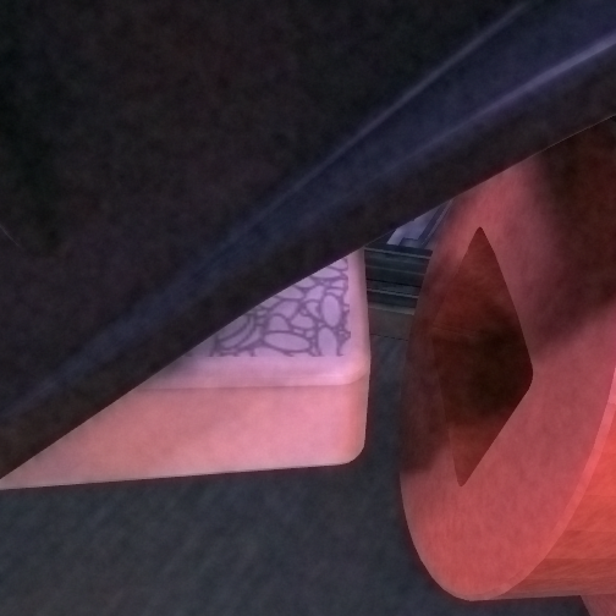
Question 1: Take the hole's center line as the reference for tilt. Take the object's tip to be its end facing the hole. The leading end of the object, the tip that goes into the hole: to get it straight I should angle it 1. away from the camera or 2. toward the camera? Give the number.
1
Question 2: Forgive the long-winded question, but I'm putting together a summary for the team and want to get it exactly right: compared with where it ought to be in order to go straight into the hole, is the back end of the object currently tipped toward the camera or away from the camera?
Away
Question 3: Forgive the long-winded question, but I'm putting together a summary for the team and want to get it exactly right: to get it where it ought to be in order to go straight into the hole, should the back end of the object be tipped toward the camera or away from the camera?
Toward
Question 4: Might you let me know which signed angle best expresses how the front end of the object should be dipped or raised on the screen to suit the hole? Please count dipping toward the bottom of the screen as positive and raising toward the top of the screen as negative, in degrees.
+12°
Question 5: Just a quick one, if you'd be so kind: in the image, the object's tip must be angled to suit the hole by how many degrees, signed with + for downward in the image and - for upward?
+12°
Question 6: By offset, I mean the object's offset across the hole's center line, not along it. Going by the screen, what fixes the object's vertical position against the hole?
Bring it lower
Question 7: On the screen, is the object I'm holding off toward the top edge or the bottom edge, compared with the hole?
top
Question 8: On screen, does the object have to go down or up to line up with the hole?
Down
